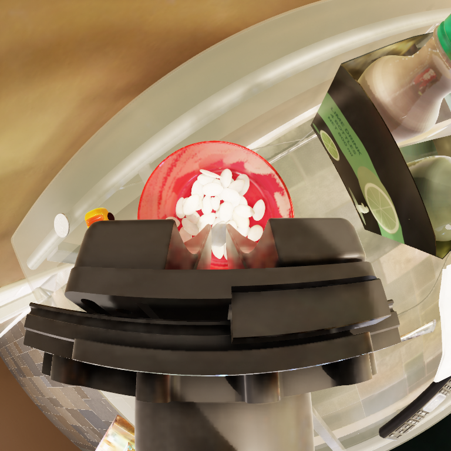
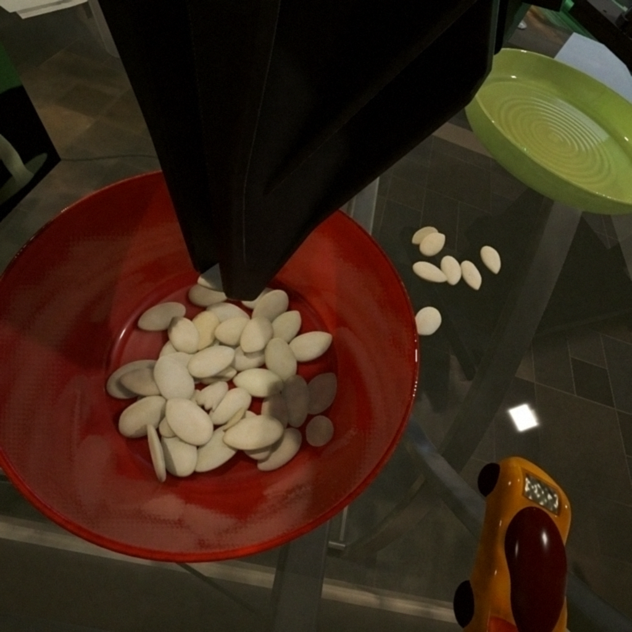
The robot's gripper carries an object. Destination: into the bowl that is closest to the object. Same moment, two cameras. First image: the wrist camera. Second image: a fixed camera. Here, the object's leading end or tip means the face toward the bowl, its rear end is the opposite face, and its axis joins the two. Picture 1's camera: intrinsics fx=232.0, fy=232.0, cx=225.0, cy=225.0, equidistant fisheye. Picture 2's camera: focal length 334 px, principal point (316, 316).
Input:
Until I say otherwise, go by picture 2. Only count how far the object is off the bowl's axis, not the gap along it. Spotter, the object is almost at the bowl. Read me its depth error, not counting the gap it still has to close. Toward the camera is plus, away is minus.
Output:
-10.2 mm

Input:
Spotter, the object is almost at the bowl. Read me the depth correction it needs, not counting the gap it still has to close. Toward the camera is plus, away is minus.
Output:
+10.2 mm

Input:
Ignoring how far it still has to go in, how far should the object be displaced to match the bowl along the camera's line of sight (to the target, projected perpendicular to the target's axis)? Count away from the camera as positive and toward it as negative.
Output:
-10.2 mm

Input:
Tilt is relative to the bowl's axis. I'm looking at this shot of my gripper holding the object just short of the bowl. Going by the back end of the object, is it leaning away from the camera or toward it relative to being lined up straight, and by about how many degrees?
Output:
Away from the camera, 5°
